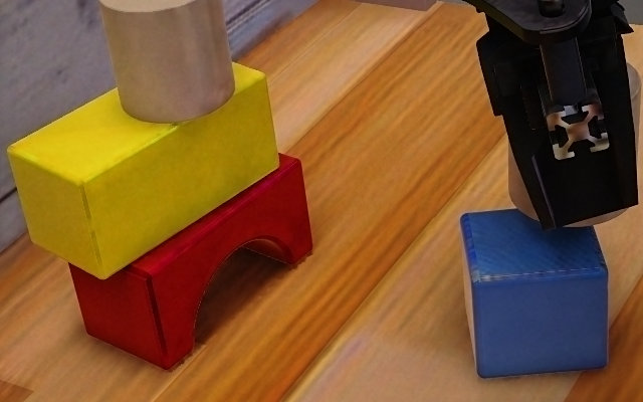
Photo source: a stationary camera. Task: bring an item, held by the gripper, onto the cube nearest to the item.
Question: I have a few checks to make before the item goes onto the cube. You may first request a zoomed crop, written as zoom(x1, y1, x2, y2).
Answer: zoom(303, 40, 643, 380)
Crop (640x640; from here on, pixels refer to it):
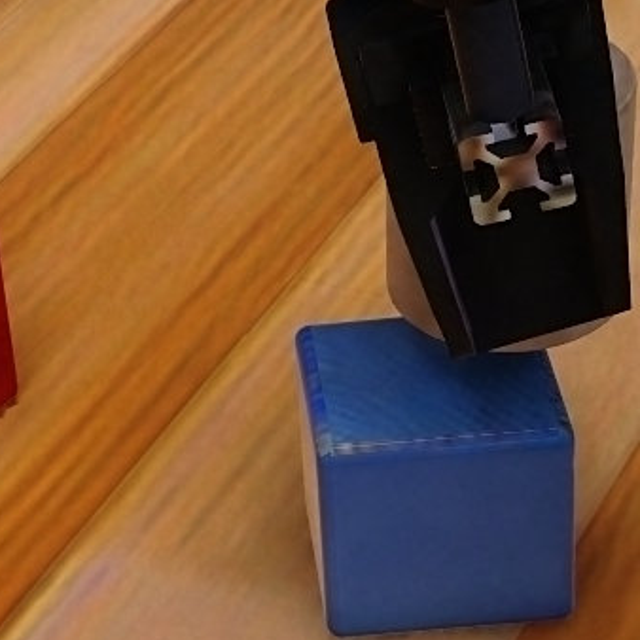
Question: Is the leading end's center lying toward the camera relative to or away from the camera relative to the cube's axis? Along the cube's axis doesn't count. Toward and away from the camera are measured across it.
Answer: Away
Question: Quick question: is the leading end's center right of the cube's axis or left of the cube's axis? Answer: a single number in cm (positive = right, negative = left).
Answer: 1.0
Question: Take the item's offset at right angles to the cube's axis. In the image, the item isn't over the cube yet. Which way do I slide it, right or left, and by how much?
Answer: Left, 10 mm
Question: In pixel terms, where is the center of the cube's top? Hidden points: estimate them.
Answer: (429, 373)
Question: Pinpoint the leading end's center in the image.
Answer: (505, 285)
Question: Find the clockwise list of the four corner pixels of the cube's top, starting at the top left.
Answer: (294, 321), (532, 297), (575, 430), (318, 455)
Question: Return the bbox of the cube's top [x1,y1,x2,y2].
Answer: [294, 297, 575, 455]
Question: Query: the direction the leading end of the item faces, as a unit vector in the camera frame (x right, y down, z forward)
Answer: [0.09, 0.82, 0.56]
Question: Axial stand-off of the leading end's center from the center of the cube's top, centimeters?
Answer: 0.8 cm
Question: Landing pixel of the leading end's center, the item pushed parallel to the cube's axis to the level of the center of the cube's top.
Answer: (506, 339)
